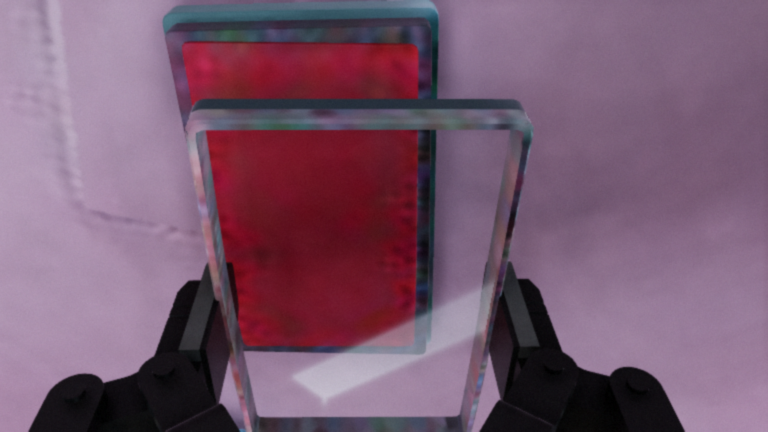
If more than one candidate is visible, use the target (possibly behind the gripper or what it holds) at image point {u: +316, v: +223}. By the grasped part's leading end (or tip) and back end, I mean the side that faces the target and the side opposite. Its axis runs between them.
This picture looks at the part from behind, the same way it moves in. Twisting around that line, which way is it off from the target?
Clockwise.
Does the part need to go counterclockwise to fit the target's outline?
Yes
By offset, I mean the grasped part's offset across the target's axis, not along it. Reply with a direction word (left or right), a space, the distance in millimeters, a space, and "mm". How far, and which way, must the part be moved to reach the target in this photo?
left 15.8 mm
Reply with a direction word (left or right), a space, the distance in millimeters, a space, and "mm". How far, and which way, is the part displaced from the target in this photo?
right 15.8 mm
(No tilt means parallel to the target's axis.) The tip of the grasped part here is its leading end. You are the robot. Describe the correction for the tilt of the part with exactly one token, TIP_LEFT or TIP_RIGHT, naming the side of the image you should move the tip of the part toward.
TIP_RIGHT
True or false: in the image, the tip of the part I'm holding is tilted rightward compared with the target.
False
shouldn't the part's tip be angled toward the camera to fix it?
no
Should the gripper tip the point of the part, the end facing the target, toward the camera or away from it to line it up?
Away from it
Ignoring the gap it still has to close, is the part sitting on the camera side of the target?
No
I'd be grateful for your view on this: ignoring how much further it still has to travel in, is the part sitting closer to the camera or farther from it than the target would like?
farther
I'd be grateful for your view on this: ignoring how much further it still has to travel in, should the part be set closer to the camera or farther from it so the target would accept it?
closer
